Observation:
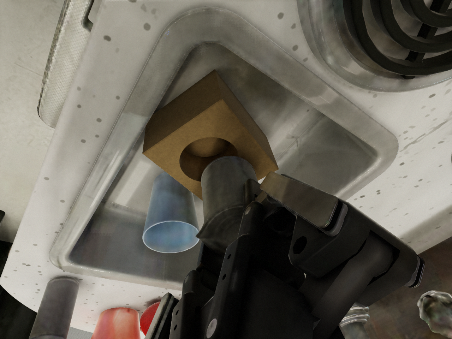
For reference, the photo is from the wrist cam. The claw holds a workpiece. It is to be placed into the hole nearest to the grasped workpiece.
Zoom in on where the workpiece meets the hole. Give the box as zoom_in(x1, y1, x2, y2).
zoom_in(120, 80, 320, 280)
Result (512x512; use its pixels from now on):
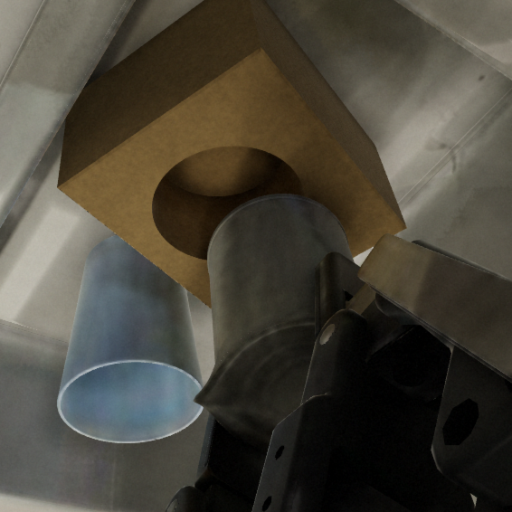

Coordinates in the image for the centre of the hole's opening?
(229, 207)

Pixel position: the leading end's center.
(278, 256)

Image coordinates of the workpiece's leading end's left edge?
(208, 267)

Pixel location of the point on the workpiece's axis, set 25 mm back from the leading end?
(287, 304)

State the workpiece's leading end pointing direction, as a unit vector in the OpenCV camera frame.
[-0.10, -0.49, 0.86]

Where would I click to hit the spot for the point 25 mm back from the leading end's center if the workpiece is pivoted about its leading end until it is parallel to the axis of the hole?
(290, 319)

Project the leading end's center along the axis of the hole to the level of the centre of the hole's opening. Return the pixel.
(274, 236)

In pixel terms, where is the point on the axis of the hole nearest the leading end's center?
(231, 228)

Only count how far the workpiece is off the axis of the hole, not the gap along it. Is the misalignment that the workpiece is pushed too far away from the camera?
Yes

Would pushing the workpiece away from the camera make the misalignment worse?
Yes

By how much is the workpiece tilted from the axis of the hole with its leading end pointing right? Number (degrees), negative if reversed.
0

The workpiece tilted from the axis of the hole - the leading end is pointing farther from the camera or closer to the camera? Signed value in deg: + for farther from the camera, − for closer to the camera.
14

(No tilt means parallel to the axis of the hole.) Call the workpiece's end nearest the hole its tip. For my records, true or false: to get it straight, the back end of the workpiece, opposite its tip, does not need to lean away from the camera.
False
